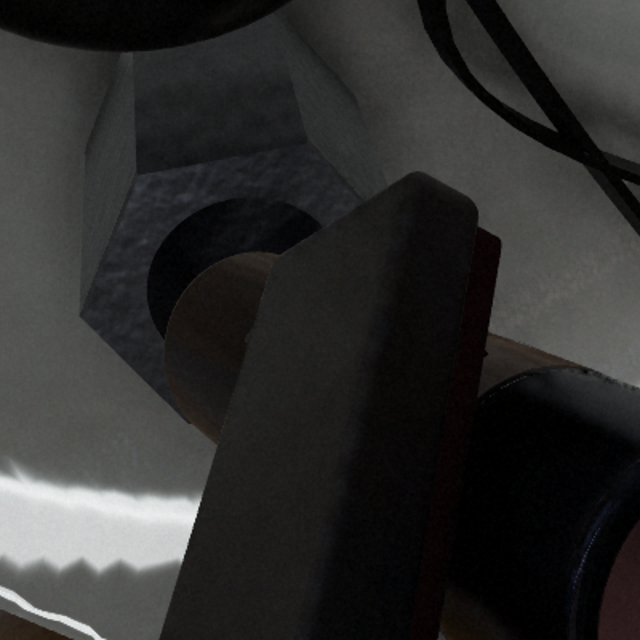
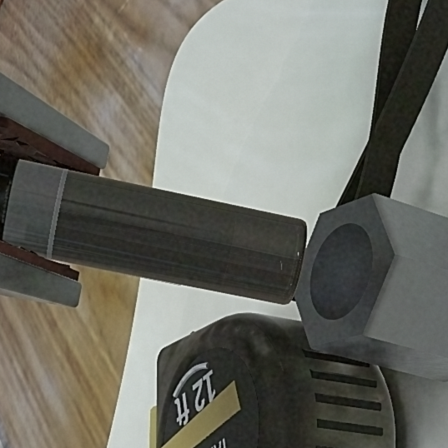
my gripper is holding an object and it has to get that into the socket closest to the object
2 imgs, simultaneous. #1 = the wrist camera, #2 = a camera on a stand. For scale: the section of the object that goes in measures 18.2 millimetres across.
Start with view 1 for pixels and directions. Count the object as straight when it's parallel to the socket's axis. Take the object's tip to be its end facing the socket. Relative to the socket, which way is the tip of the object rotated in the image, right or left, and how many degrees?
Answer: Left, 16.4 degrees
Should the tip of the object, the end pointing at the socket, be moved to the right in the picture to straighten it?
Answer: Yes
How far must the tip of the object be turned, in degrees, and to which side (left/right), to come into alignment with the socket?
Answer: 16.4 degrees, right
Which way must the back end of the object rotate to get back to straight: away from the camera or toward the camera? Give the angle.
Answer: Away from the camera, 21.3°
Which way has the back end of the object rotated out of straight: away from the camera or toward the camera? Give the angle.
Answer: Toward the camera, 21.3°
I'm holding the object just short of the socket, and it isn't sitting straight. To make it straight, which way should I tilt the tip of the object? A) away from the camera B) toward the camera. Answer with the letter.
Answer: B
